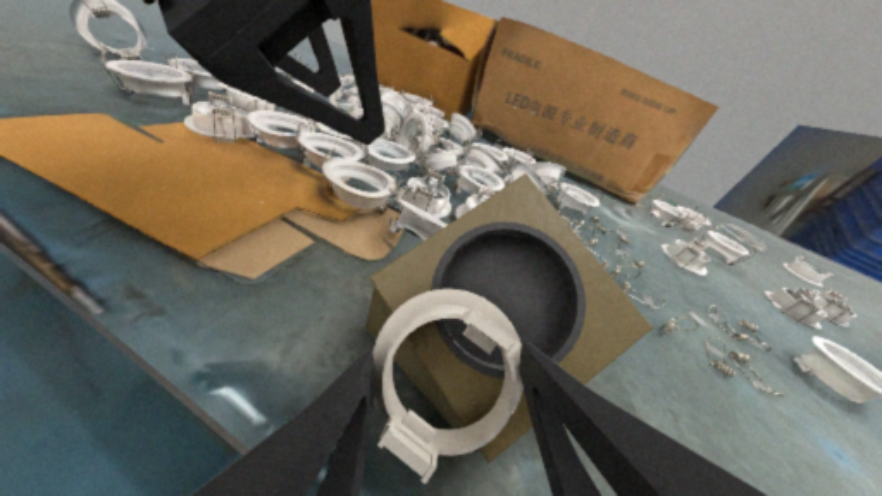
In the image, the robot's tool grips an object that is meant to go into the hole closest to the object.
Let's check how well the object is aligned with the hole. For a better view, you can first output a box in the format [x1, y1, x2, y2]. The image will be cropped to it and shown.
[240, 56, 680, 496]
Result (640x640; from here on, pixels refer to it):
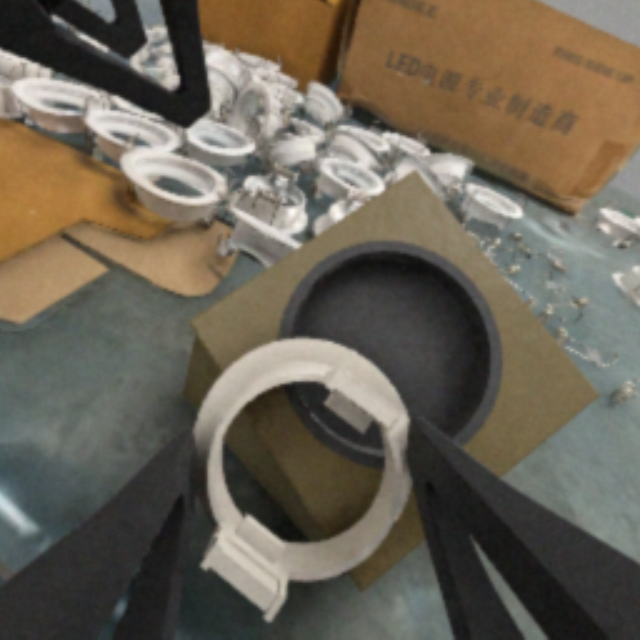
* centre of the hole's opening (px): x=389, y=348
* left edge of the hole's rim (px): x=288, y=348
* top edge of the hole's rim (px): x=385, y=251
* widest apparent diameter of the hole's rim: 209 px
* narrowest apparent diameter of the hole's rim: 198 px
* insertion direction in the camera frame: [-0.01, 0.20, 0.98]
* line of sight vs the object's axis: 16 degrees
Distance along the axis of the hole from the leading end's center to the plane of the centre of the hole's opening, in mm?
Unclear when looking along the axis: roughly 2 to 15 mm. A side view would help.
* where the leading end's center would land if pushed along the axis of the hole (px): x=302, y=445
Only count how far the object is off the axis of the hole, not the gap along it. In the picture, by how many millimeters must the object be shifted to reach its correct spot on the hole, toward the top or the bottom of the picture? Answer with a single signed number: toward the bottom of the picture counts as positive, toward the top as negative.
-28.1 mm
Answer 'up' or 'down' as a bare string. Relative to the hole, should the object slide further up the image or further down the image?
up
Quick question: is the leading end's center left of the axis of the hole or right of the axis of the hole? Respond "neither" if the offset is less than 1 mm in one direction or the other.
left
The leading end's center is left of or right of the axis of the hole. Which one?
left
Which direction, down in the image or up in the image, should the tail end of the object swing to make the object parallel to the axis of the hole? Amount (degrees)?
up, 4 degrees
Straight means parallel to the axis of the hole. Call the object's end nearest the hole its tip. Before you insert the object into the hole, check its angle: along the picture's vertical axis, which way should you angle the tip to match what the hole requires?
Down
